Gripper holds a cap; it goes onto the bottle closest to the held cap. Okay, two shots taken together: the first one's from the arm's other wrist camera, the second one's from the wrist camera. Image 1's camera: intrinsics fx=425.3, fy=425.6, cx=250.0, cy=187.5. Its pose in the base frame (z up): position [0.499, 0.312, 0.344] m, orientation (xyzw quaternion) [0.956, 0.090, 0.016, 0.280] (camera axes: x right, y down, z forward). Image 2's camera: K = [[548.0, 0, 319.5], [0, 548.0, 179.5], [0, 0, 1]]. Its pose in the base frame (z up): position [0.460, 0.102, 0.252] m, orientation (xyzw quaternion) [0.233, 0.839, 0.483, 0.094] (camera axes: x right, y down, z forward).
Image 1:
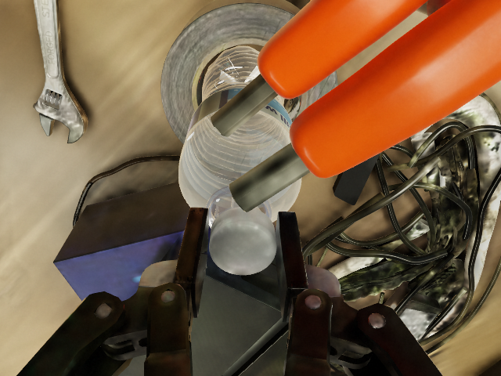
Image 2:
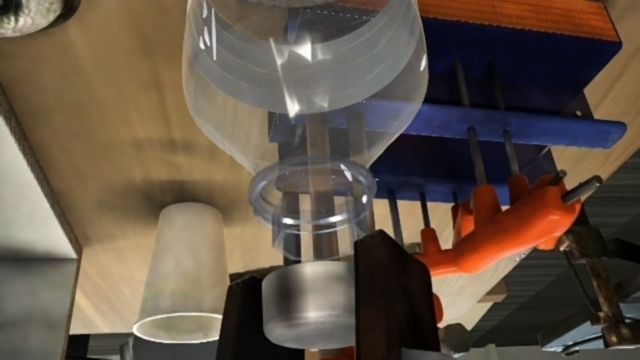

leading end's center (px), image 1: (242, 234)
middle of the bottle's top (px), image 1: (236, 227)
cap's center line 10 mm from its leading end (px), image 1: (242, 250)
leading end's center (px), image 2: (321, 283)
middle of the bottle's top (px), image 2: (321, 242)
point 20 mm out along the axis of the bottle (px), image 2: (327, 332)
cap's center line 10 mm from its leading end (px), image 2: (324, 328)
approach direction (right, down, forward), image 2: [-0.07, -0.85, 0.52]
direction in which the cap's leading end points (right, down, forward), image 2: [-0.05, -0.86, 0.50]
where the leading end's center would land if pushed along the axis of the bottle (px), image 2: (319, 250)
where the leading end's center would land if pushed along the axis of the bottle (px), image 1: (243, 221)

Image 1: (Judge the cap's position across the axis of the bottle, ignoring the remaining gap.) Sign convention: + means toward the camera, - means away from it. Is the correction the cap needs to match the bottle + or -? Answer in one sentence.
The correction is -.

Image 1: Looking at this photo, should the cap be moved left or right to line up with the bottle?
It should be moved left.

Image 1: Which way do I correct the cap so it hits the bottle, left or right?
left

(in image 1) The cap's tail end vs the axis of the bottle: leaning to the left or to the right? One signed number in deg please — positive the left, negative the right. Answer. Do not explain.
-1

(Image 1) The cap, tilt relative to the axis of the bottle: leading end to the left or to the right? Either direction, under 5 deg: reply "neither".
neither
